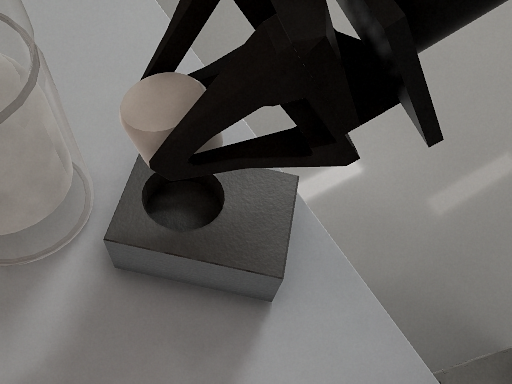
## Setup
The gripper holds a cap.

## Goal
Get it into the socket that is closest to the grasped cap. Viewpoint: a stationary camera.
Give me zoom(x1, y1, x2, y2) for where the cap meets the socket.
zoom(80, 60, 300, 280)
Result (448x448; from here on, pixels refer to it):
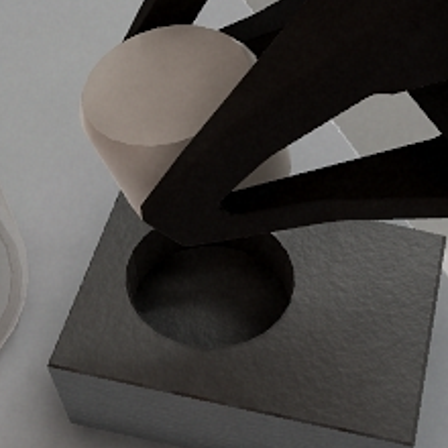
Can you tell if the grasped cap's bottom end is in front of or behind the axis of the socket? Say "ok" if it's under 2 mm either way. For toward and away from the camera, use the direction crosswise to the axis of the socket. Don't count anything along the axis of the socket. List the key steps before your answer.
Leading end at (208, 171), socket at (211, 276)
Gap along the axis ≈ 38.5 mm
Pushed straight in, it lands at (211, 261)
Its miss has a component of 14.9 px away from the viewer
Scale that way ≈ 3.27 px/mm
Offset = 14.9 / 3.27 = 4.6 mm
So: behind
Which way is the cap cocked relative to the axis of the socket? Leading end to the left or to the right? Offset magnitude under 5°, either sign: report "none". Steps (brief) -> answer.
Leading end at (208, 171)
20 mm back along its center line: (181, 112)
If it were straight, that would be at (206, 112)
The difference has a component of 25.0 px to the left
At about 4.94 px/mm, that's 25.0 / 4.94 = 5.1 mm
Its top leans asin(5.1 / 20) = 15° that way, so its leading end points to the right
So: right
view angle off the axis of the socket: 31°
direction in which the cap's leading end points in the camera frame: [0.13, 0.52, 0.85]
